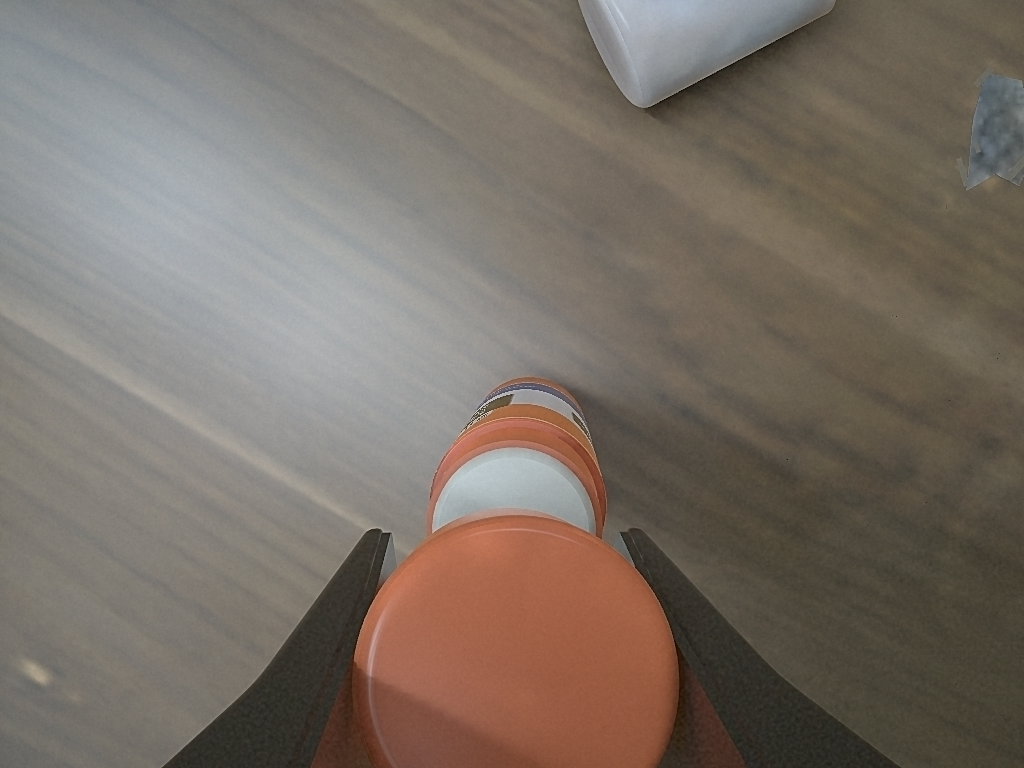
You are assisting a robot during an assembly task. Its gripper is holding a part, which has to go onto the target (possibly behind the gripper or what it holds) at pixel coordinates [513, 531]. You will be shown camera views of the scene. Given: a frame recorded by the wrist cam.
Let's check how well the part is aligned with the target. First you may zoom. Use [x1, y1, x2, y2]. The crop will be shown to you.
[300, 308, 760, 768]
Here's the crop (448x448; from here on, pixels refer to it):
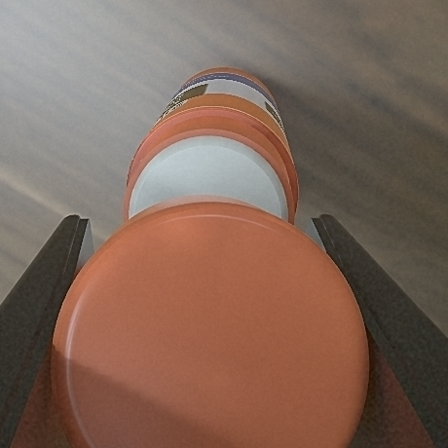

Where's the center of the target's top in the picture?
[207, 218]

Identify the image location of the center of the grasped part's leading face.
[203, 320]

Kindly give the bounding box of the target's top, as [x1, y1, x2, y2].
[128, 139, 287, 295]

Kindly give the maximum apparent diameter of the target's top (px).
162

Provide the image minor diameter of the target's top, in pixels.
155

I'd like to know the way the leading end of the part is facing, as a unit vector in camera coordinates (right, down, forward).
[-0.03, 0.11, 0.99]

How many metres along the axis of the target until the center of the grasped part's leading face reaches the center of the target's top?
Unclear when looking along the axis: about 0.0270 to 0.0410 m. A side view would settle it.

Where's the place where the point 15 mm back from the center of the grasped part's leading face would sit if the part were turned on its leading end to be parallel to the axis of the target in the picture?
[195, 377]

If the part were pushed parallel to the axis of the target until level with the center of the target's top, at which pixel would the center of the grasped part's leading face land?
[212, 245]

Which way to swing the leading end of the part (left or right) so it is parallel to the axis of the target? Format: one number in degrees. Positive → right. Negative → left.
+4.2

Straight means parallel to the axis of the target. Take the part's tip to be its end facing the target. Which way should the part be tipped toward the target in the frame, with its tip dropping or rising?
rising

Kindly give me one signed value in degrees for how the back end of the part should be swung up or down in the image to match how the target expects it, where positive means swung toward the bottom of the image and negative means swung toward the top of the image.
+11.1°

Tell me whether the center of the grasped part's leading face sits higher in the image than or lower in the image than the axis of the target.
lower

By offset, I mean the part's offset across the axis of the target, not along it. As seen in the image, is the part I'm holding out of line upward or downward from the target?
downward

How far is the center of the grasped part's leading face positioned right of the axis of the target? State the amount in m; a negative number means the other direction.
+0.0007

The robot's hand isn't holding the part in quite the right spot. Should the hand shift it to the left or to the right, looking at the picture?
It should shift it to the left.

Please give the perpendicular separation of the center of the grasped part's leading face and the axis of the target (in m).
0.0040
